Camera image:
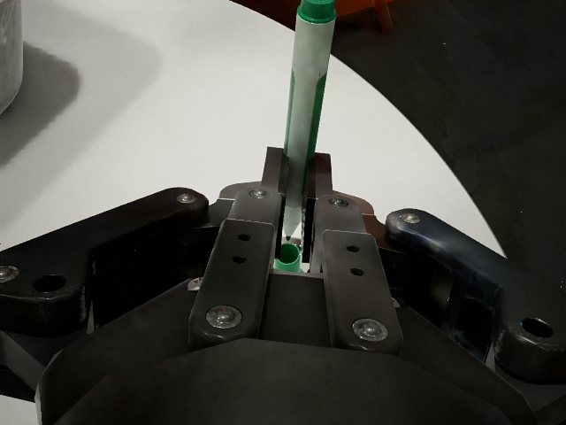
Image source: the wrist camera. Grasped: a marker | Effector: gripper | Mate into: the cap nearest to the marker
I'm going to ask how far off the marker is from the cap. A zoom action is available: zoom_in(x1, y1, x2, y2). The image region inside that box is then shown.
zoom_in(230, 180, 350, 300)
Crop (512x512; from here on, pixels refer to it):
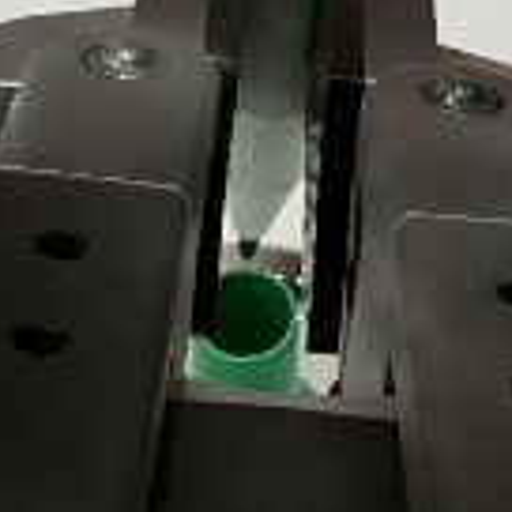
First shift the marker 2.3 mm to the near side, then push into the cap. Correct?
No. That move goes the wrong way. Tilt the marker's top 5° left and 9° to the near side, pivoting on its bottom. Shift the marker 2.3 mm to the far side. Then guide it straight in.
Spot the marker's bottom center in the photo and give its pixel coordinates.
(246,263)
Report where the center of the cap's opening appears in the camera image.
(243,314)
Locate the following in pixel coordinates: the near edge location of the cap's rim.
(244,357)
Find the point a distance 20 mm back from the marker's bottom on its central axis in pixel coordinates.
(264,114)
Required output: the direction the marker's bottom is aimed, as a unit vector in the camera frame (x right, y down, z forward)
[-0.07, 0.67, 0.74]
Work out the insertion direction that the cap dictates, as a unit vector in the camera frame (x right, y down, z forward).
[0.01, 0.55, 0.84]
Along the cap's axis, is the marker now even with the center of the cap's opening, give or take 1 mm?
No
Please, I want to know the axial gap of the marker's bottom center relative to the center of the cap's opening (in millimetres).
13.7 mm
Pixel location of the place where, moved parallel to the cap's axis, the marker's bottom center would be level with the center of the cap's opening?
(246,335)
